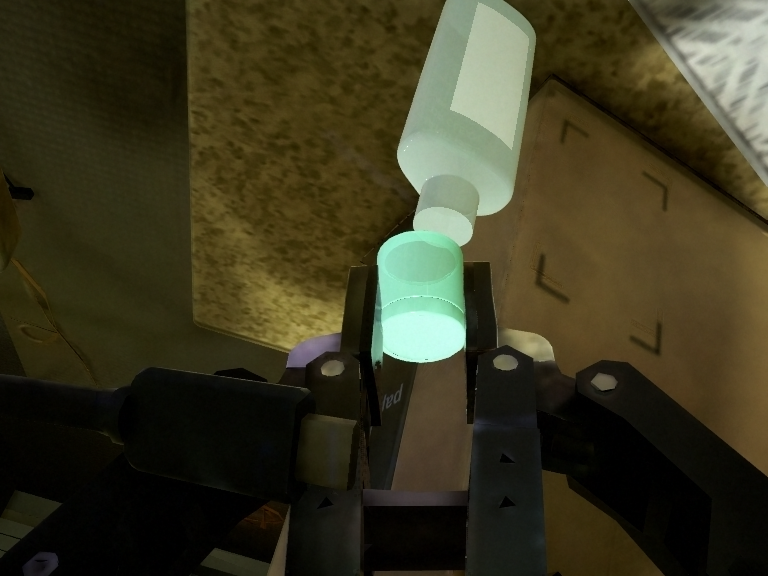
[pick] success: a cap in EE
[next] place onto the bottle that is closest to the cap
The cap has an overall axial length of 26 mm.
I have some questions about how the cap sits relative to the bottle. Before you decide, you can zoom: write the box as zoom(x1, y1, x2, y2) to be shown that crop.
zoom(240, 40, 570, 370)
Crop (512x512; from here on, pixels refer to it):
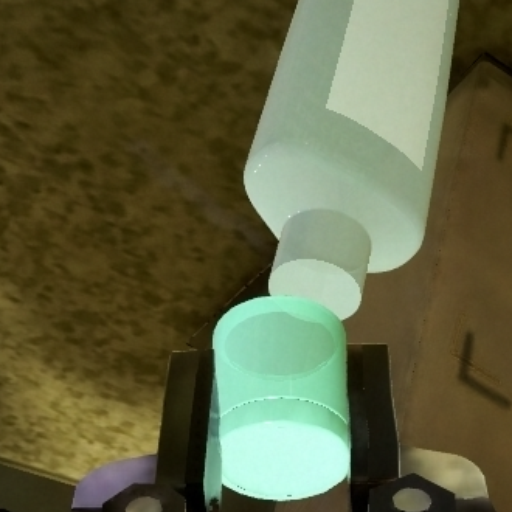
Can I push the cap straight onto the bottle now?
Not yet. Tilt the cap's rear end 11° left, pivoting on its leading end. Shift the cap 4.1 mm right and 10.1 mm to the far side. Then push it straight on.
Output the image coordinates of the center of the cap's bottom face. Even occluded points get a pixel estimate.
(279, 338)
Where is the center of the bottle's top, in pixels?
(314, 292)
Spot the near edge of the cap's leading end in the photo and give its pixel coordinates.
(289, 294)
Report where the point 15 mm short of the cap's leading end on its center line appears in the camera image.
(280, 409)
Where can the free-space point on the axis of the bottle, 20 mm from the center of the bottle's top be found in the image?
(294, 375)
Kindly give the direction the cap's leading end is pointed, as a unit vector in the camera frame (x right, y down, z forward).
[0.02, -0.80, 0.60]
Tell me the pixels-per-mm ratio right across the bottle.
5.4
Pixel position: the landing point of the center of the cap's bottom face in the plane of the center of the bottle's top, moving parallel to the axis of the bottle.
(301, 250)
